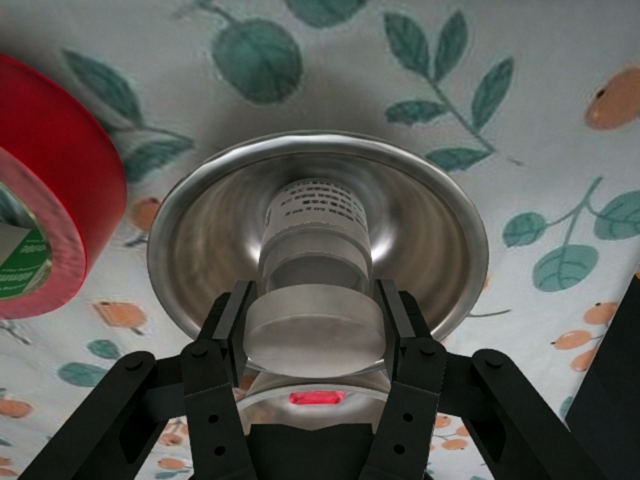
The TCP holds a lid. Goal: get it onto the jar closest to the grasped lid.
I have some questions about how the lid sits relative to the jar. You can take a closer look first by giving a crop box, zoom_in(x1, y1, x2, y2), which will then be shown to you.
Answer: zoom_in(190, 170, 420, 400)
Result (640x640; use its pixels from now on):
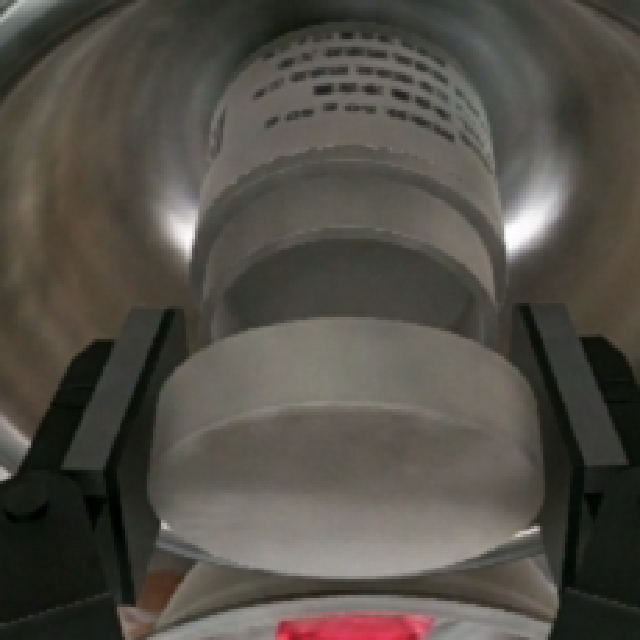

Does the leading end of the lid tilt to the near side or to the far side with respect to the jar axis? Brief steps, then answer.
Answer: Leading end at [347, 419]
10 mm back along its center line: [346, 488]
If it were straight, that would be at [346, 481]
The difference has a component of 9.0 px to the far side
At about 4.7 px/mm, that's 9.0 / 4.7 = 1.9 mm
Its rear end leans asin(1.9 / 10) = 11° that way, so its leading end points to the near side
Answer: Near side

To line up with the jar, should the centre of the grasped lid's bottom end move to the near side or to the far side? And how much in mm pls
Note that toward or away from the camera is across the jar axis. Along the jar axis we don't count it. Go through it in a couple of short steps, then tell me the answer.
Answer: Leading end at [347, 419], jar at [348, 340]
Gap along the axis ≈ 12.9 mm
Pushed straight on, it lands at [347, 348]
Its miss has a component of 8.6 px to the far side
Scale that way ≈ 4.78 px/mm
Offset = 8.6 / 4.78 = 1.8 mm
Answer: Near side, 1.8 mm
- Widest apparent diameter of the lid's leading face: 379 px
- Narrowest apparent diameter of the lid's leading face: 183 px
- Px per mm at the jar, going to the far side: 4.8
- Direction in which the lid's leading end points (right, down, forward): [0.00, -0.78, 0.63]
